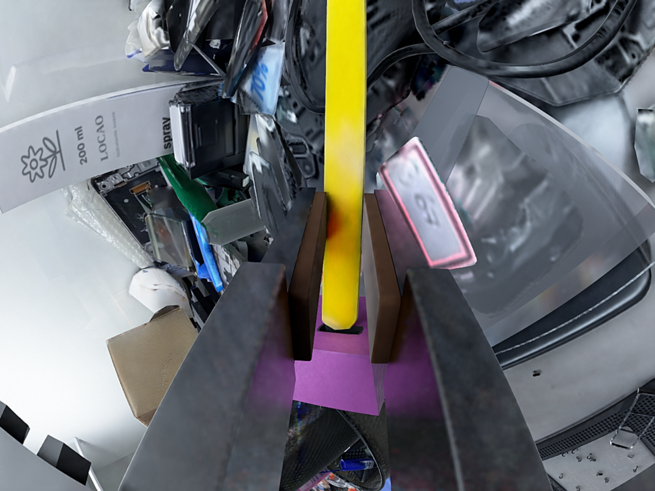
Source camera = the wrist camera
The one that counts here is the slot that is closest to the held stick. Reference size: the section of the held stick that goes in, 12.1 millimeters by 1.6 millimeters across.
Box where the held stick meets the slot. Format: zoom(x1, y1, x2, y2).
zoom(240, 190, 400, 350)
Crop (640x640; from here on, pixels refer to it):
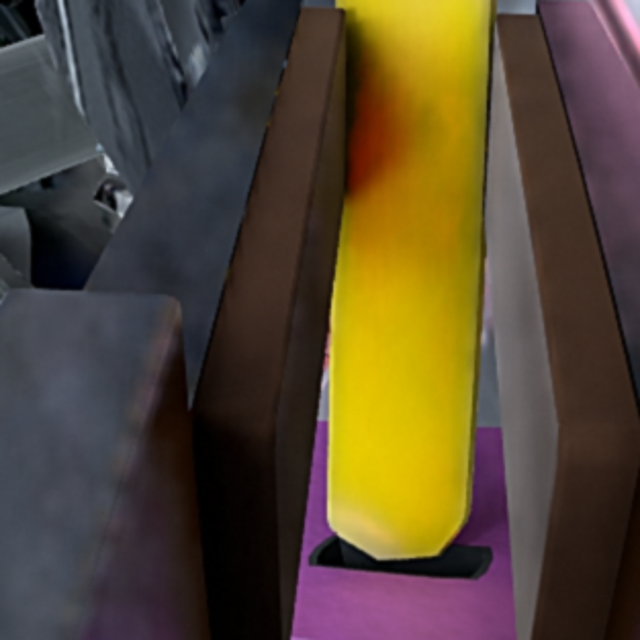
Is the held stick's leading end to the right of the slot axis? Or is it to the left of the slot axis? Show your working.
Leading end at (392,560), slot at (399,557)
Gap along the axis ≈ -0.1 mm
Pushed straight in, it lands at (392,559)
Its miss has a component of 7.1 px to the left
Scale that way ≈ 11.72 px/mm
Offset = 7.1 / 11.72 = 0.6 mm
=> left
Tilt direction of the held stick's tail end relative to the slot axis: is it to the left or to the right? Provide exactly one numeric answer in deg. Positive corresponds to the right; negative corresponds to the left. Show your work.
Leading end at (392,560)
30 mm back along its center line: (402,241)
If it were straight, that would be at (326,235)
The difference has a component of 72.7 px to the right
At about 13.48 px/mm, that's 72.7 / 13.48 = 5.4 mm
Its tail end leans asin(5.4 / 30) = 10° that way, so its leading end points to the left
=> 10
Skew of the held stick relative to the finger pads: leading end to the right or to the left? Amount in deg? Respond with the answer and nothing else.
0°
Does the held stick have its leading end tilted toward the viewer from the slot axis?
no
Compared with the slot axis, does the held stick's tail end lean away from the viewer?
no
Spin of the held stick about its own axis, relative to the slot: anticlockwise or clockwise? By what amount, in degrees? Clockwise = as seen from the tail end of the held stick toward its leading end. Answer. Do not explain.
8° anticlockwise
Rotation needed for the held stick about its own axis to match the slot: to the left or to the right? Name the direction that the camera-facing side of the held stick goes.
left
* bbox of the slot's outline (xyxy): [316, 537, 484, 577]
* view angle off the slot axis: 55°
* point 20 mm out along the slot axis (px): (357,350)
